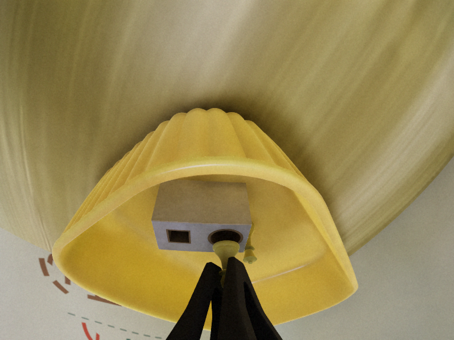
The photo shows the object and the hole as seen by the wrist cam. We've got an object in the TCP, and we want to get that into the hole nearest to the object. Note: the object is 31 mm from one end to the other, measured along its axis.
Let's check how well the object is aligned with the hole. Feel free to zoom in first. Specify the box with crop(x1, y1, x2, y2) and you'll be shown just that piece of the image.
crop(170, 190, 270, 290)
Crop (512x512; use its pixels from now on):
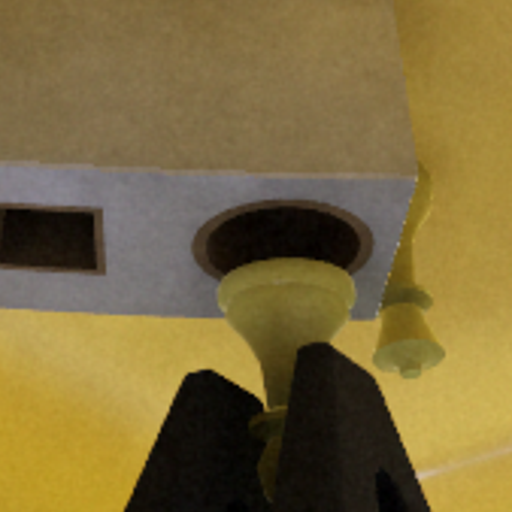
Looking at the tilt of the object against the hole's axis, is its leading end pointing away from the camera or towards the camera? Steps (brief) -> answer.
If it were straight, the object would be seen about 58° from end-on
It's seen about 64° from end-on
Its rear end leans 64 - 58 = 6° away from the camera, so its leading end points towards the camera
So: Towards
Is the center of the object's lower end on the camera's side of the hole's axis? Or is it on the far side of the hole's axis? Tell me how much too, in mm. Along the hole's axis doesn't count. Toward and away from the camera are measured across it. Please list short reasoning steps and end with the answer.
Leading end at (285, 287), hole at (283, 248)
Gap along the axis ≈ 2.9 mm
Pushed straight in, it lands at (285, 267)
Its miss has a component of 19.0 px away from the camera
Scale that way ≈ 4.35 px/mm
Offset = 19.0 / 4.35 = 4.4 mm
So: 4.4 mm to the far side
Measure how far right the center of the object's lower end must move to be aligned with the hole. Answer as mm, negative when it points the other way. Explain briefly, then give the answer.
Leading end at (285, 287), hole at (283, 248)
Gap along the axis ≈ 2.9 mm
Pushed straight in, it lands at (285, 267)
Its miss has a component of 1.0 px right
Scale that way ≈ 8.1 px/mm
Offset = 1.0 / 8.1 = 0.1 mm
So: -0.1
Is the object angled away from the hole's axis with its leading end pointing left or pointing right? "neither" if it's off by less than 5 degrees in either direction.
neither
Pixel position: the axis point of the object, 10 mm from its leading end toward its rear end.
(289, 360)
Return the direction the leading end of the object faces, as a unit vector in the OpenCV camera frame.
[-0.05, -0.70, 0.72]
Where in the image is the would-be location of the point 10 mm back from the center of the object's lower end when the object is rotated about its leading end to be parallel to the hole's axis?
(289, 357)
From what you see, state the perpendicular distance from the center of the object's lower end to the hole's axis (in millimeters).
4.4
